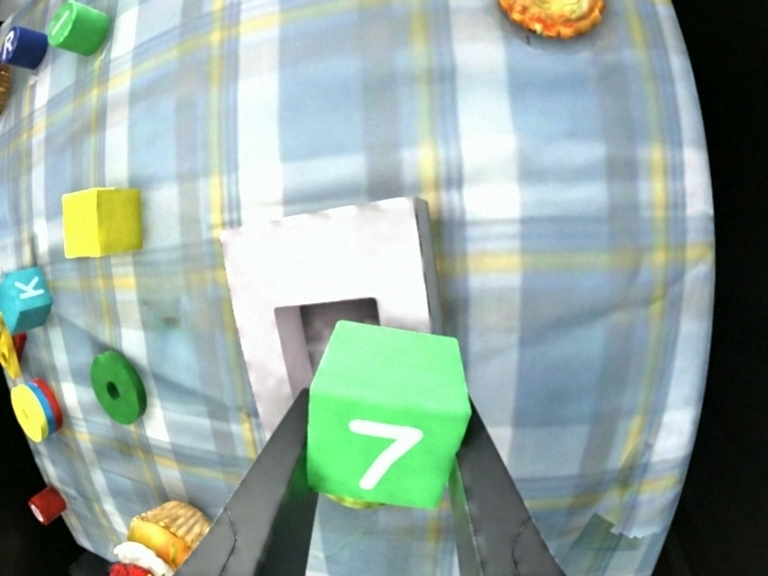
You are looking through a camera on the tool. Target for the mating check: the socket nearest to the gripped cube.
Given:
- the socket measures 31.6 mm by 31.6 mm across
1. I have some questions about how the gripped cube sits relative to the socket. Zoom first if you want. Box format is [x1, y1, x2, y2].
[170, 136, 610, 576]
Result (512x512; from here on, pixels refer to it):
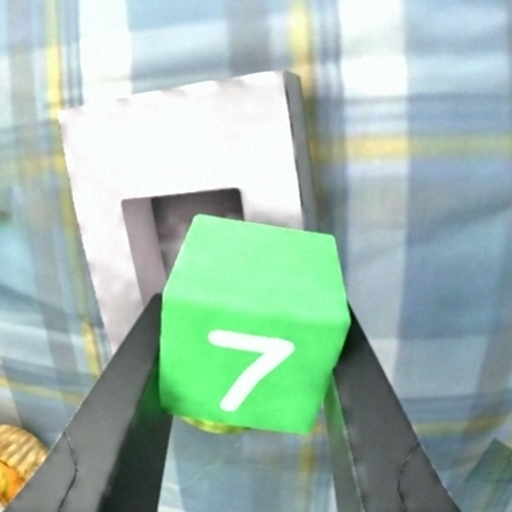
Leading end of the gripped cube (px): (255, 282)
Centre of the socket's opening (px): (188, 255)
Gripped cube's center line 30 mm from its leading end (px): (244, 375)
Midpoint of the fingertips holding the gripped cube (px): (242, 305)
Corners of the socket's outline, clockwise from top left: (119, 199), (239, 186), (258, 309), (144, 312)
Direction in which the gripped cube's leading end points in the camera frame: [0.07, -0.34, 0.94]
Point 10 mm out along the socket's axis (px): (174, 269)
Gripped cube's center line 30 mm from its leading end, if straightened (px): (222, 351)
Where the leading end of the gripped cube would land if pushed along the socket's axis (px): (261, 268)
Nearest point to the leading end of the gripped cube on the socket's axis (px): (177, 266)
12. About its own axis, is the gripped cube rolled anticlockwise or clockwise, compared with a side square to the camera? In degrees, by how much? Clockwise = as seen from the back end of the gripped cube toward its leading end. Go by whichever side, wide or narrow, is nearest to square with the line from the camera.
Clockwise, 3°
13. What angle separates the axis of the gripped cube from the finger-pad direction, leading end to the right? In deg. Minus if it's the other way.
0
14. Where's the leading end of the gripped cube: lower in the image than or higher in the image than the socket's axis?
Lower
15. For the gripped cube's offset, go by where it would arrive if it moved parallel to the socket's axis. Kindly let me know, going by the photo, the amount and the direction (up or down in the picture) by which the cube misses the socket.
Down, 2.2 mm
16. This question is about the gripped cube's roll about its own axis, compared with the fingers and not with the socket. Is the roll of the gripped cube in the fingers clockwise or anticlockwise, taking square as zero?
Clockwise
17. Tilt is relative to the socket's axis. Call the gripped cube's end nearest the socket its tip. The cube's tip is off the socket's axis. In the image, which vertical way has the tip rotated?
Up
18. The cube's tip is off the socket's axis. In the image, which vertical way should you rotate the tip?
Down
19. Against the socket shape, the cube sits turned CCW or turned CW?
CW
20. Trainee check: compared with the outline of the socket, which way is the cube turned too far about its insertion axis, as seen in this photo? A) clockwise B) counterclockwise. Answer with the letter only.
A
